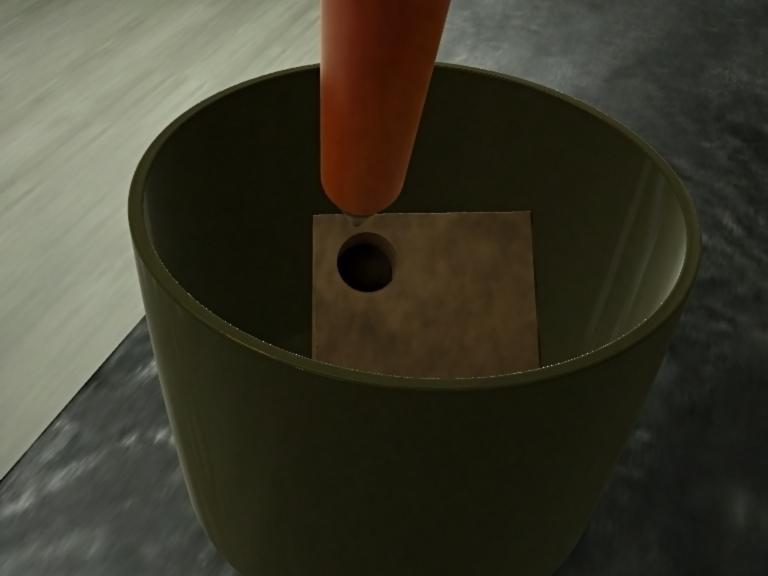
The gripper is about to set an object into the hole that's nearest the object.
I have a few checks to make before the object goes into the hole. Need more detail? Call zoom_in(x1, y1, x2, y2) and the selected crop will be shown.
zoom_in(280, 140, 460, 320)
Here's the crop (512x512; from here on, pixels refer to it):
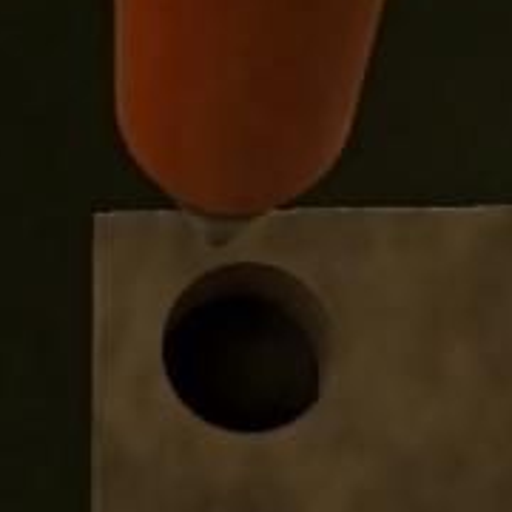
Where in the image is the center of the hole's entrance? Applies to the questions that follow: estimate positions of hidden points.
[248, 347]
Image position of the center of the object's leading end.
[217, 235]
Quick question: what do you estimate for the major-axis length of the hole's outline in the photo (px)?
174 px
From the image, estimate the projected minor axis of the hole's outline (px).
169 px
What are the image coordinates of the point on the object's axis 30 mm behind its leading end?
[241, 46]
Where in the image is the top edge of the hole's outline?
[248, 261]
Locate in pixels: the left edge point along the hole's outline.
[161, 345]
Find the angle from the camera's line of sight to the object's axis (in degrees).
18 degrees
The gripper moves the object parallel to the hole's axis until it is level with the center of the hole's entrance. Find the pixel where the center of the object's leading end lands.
[198, 319]
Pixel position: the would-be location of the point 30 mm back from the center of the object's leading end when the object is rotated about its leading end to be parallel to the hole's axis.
[248, 98]
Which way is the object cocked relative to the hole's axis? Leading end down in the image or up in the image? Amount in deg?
Down, 5 degrees
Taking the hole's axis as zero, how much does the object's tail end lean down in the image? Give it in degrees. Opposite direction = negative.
-5
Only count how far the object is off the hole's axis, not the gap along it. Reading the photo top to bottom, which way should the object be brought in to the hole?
Toward the bottom
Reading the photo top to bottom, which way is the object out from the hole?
Toward the top
